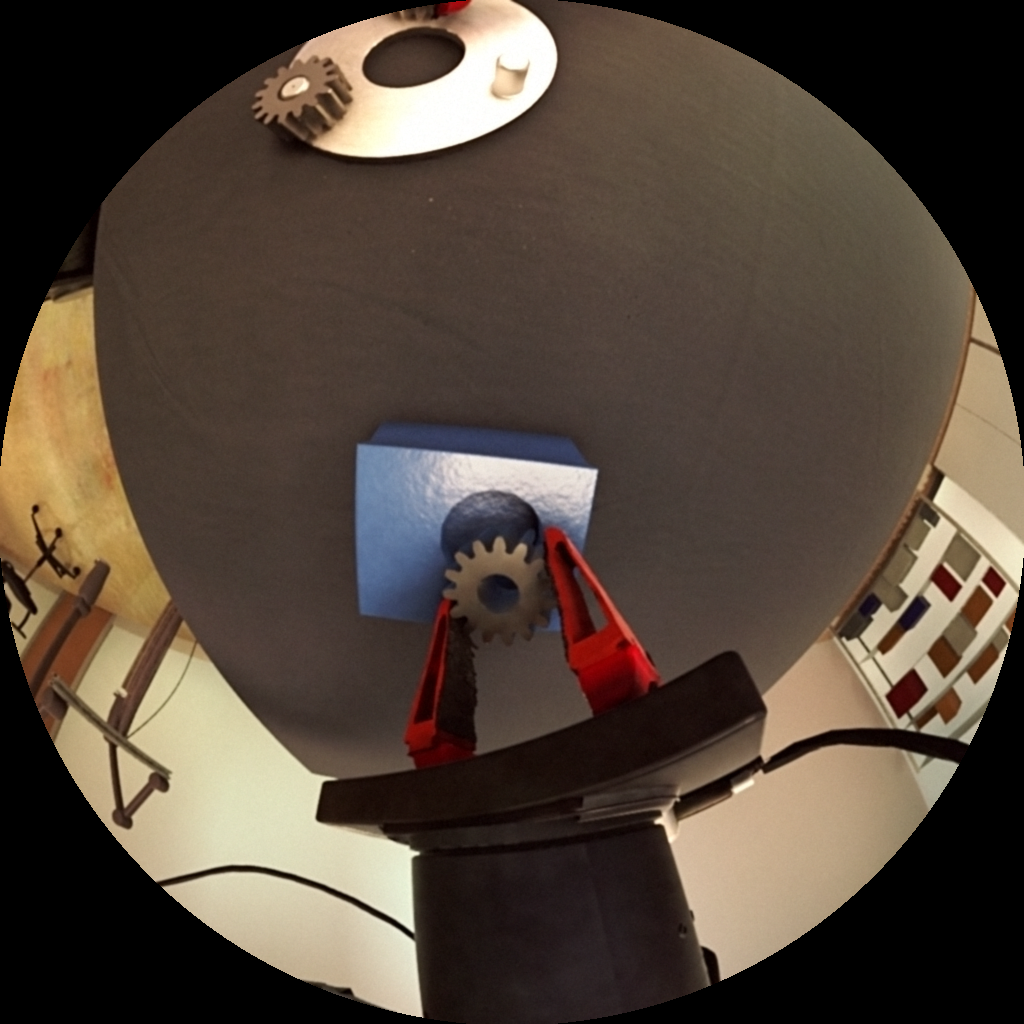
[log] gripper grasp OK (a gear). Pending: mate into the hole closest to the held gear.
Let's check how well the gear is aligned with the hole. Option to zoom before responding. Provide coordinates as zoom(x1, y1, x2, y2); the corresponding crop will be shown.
zoom(450, 470, 670, 690)
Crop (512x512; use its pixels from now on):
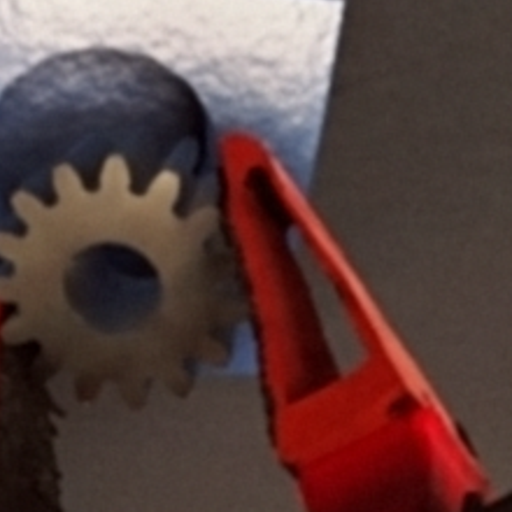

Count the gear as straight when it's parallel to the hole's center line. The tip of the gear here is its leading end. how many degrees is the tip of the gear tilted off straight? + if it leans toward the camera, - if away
-10°

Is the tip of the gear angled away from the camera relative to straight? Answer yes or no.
yes

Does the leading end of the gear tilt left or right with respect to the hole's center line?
right

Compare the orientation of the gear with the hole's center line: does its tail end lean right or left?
left

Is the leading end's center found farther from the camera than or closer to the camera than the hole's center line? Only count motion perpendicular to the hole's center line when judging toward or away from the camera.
farther

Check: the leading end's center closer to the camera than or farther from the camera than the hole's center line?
farther

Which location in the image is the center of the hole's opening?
[98, 163]

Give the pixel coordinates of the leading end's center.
[141, 240]

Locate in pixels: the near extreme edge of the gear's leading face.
[130, 124]

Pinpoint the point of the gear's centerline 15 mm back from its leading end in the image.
[125, 267]

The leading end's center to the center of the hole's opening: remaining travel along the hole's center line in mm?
7.2 mm

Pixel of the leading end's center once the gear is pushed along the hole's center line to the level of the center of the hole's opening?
[138, 223]

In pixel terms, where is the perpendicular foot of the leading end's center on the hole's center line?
[99, 178]

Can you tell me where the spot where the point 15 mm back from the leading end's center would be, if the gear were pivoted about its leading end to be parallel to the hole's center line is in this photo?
[148, 279]
